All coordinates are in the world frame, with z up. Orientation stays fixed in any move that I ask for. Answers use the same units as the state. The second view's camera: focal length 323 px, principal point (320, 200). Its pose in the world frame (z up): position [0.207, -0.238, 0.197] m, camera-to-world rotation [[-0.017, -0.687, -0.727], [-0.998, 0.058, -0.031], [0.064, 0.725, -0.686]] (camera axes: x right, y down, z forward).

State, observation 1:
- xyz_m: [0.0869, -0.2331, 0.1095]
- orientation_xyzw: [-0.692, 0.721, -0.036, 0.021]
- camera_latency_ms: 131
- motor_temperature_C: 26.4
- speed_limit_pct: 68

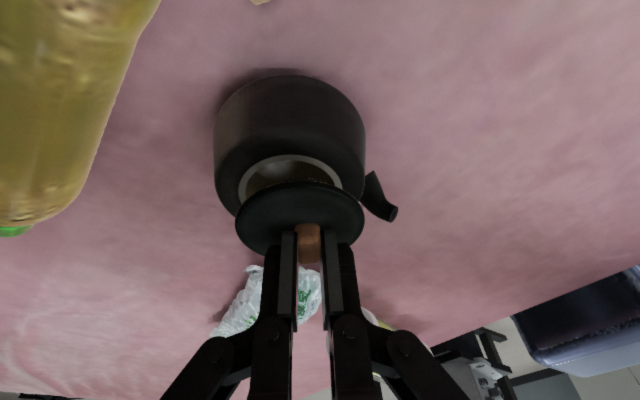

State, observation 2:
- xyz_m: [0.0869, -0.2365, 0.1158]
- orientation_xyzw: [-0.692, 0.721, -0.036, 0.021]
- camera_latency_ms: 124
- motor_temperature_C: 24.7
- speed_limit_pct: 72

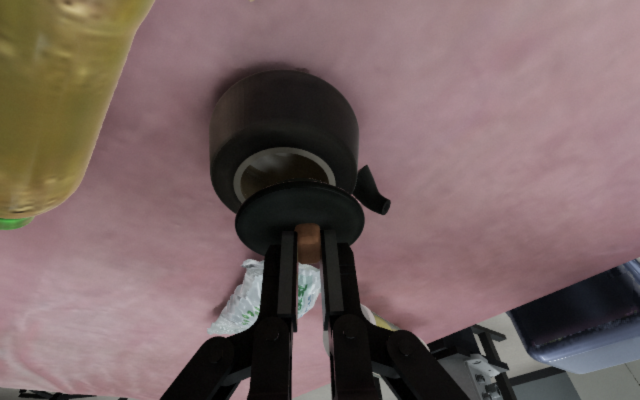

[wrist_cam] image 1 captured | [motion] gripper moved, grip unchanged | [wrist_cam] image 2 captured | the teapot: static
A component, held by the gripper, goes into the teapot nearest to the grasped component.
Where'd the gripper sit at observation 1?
[0.0869, -0.2331, 0.1095]
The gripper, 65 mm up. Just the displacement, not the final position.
[0.0000, 0.0000, 0.0650]
